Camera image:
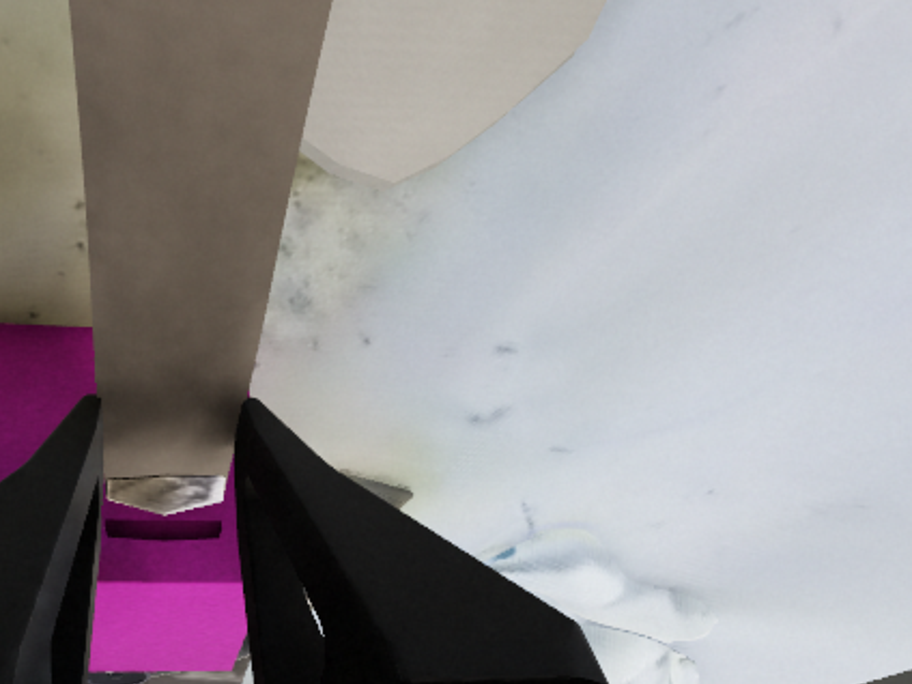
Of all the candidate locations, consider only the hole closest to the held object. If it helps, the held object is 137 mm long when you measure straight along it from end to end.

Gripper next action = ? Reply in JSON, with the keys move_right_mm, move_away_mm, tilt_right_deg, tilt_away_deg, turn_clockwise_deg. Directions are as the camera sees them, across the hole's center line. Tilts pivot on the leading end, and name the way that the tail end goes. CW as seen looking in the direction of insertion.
{"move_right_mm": 0.3, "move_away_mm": 2.7, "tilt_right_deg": 1, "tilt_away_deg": 3, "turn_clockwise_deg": 0}

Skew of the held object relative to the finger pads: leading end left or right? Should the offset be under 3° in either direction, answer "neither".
neither
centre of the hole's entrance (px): (163, 530)
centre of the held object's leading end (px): (164, 511)
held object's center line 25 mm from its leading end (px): (168, 452)
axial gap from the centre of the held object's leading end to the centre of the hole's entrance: 14.0 mm
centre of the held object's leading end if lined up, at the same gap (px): (167, 500)
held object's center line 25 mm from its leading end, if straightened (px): (171, 446)
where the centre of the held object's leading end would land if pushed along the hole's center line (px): (161, 540)
